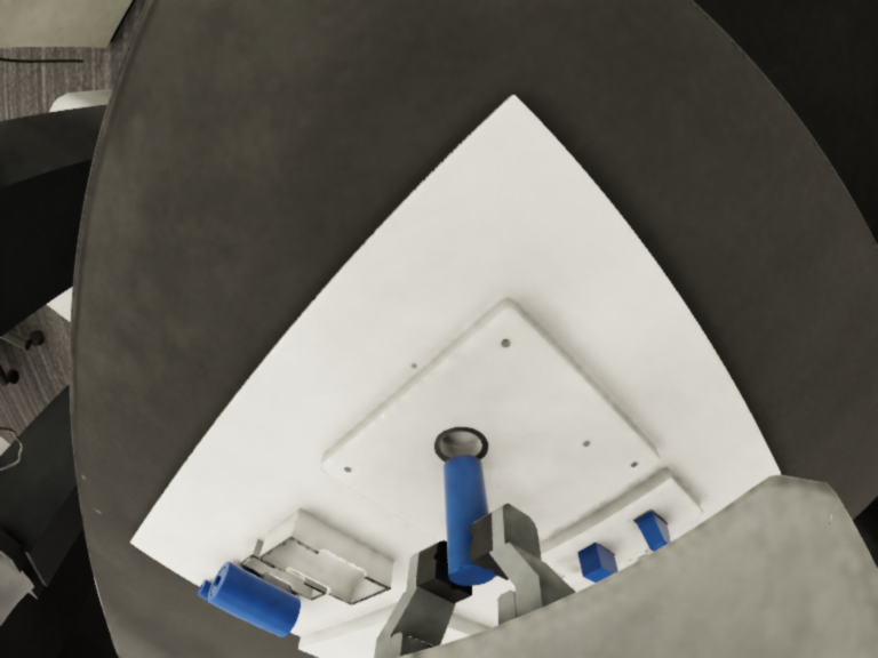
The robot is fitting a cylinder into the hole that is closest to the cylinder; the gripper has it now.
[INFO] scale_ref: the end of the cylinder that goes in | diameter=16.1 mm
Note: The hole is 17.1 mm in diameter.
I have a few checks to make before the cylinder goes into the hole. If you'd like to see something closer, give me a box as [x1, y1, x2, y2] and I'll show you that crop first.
[350, 370, 590, 610]
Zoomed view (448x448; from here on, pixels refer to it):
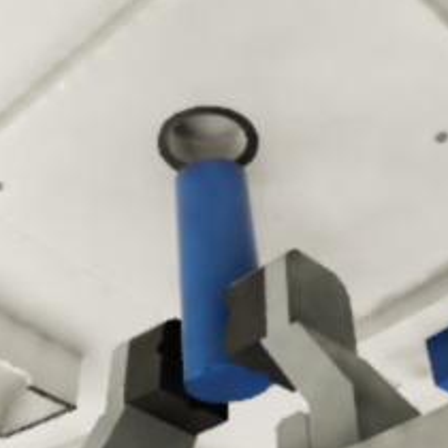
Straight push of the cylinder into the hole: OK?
No. Swing the cylinder's tail end 4° left and 3° toward the camera, pivoting on its leading end. Shift the cylinder 0.6 mm left and 5.7 mm toward the camera. Then push it straight in.
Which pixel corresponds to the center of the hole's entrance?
[207, 143]
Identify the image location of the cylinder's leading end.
[210, 180]
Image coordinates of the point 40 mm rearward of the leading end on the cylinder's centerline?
[227, 340]
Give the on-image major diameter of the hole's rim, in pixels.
79 px
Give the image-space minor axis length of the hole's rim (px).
56 px
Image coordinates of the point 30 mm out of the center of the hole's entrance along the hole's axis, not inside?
[208, 250]
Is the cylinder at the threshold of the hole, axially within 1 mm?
No
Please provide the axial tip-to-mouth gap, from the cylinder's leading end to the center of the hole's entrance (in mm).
5.8 mm
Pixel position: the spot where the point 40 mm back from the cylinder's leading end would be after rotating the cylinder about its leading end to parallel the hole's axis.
[213, 334]
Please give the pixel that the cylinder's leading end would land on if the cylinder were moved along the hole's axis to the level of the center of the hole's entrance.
[210, 161]
